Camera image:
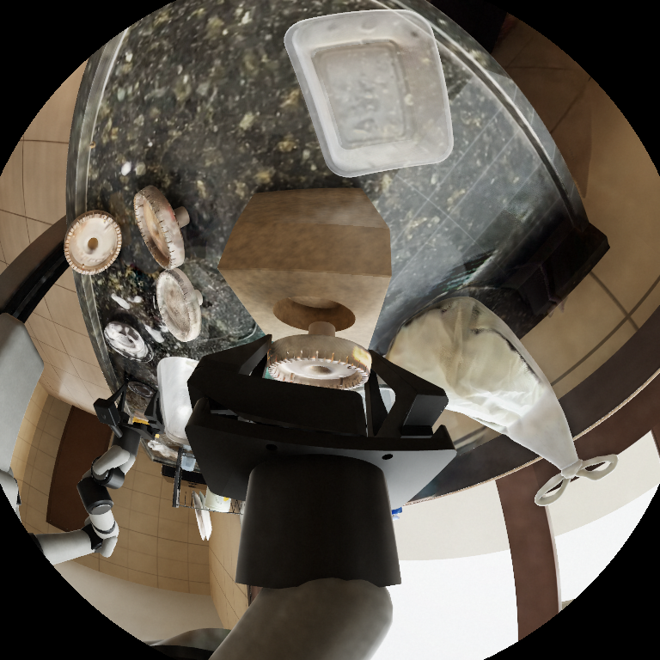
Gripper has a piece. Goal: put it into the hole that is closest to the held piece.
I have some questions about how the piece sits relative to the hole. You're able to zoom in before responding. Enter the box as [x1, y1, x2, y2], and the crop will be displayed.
[230, 260, 410, 440]
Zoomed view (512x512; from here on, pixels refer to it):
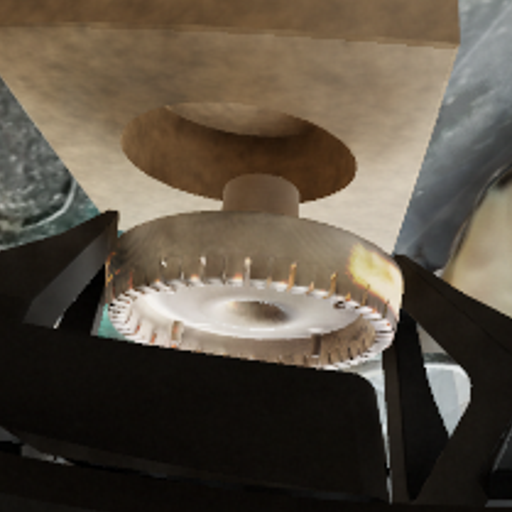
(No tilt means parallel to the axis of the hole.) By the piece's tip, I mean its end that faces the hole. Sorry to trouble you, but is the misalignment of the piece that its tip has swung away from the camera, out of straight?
Yes
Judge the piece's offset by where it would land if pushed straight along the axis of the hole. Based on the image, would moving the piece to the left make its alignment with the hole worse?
No
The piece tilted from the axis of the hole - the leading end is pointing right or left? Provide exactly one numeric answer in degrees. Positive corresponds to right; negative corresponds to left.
-1
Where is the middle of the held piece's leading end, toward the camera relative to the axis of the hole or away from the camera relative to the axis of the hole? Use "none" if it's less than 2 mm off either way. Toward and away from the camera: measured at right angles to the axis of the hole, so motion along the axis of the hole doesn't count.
none
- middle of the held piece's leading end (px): (261, 192)
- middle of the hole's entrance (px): (237, 161)
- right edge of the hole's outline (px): (354, 176)
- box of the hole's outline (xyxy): [120, 102, 356, 205]
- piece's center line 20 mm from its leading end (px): (255, 264)
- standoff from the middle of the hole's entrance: 7.2 mm
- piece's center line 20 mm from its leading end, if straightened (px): (252, 267)
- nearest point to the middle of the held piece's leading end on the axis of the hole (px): (234, 187)
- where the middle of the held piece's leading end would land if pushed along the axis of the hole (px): (265, 166)
